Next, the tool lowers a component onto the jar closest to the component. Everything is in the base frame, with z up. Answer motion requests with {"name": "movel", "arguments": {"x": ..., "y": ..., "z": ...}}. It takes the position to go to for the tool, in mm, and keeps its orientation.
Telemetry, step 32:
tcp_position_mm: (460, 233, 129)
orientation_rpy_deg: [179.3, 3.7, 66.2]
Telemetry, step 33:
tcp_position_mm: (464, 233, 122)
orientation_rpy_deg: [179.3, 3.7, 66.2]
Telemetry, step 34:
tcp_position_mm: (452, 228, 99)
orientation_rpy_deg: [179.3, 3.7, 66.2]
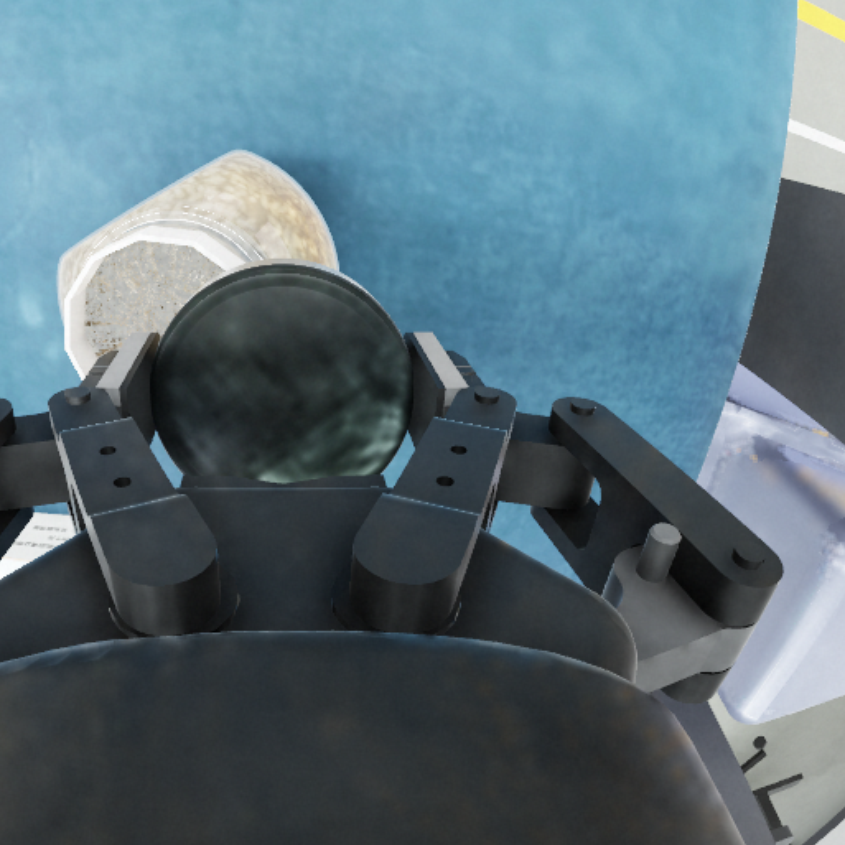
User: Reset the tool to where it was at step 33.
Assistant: {"name": "movel", "arguments": {"x": 464, "y": 233, "z": 122}}
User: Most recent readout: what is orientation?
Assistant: [179.3, 3.7, 66.2]
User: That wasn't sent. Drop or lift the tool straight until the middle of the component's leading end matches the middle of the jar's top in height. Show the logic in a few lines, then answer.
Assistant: Now at (452, 228, 99)
Move by (0, 0, -6)
x: 452 + 0 = 452
y: 228 + 0 = 228
z: 99 - 6 = 93
Answer: {"name": "movel", "arguments": {"x": 452, "y": 228, "z": 93}}
